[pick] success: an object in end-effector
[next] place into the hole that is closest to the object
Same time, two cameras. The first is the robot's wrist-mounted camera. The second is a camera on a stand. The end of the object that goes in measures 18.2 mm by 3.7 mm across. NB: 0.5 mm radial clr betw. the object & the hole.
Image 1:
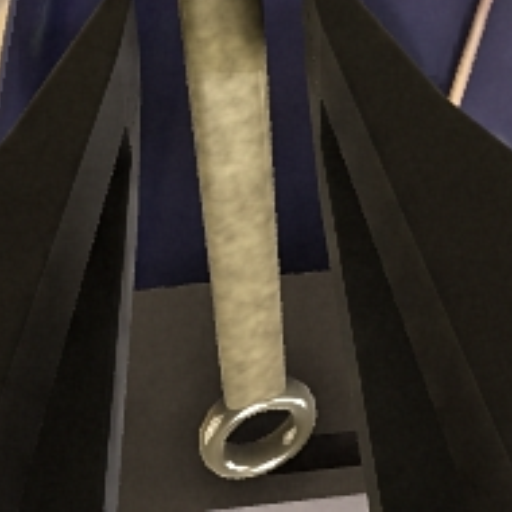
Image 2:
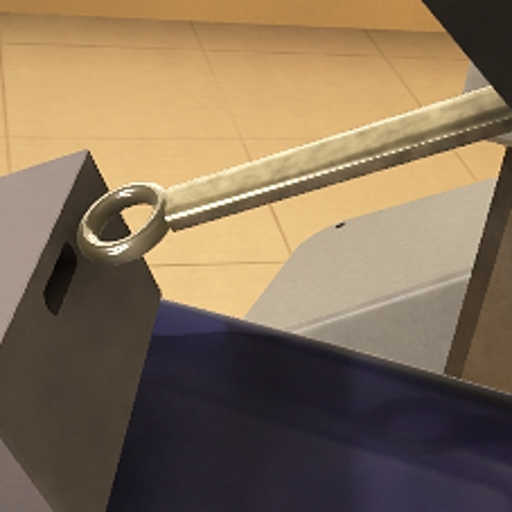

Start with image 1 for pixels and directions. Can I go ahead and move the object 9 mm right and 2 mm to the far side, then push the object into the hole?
Not yet. Twist the object 13° clockwise, as seen from its tail end. Then make that move, and guide it straight in.
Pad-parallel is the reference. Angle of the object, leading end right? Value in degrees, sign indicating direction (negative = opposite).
2
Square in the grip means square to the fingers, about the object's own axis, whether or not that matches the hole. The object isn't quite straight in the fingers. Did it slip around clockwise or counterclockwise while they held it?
It slipped around counterclockwise, 13 degrees.
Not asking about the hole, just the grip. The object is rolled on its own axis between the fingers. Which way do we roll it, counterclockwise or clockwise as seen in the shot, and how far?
Clockwise, 13°
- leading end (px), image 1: (261, 464)
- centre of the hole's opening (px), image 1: (318, 452)
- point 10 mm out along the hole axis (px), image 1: (315, 410)
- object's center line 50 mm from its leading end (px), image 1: (241, 233)
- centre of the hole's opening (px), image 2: (61, 277)
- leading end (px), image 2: (78, 237)
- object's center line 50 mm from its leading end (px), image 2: (352, 153)
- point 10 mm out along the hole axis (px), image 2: (114, 261)
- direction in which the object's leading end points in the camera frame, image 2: [-0.95, 0.22, 0.23]
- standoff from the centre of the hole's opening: 2 mm
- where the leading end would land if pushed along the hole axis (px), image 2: (66, 240)
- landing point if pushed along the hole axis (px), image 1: (262, 473)
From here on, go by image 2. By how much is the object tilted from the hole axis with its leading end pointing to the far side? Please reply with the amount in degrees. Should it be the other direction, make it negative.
1
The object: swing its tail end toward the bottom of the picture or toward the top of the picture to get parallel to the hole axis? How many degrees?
0°
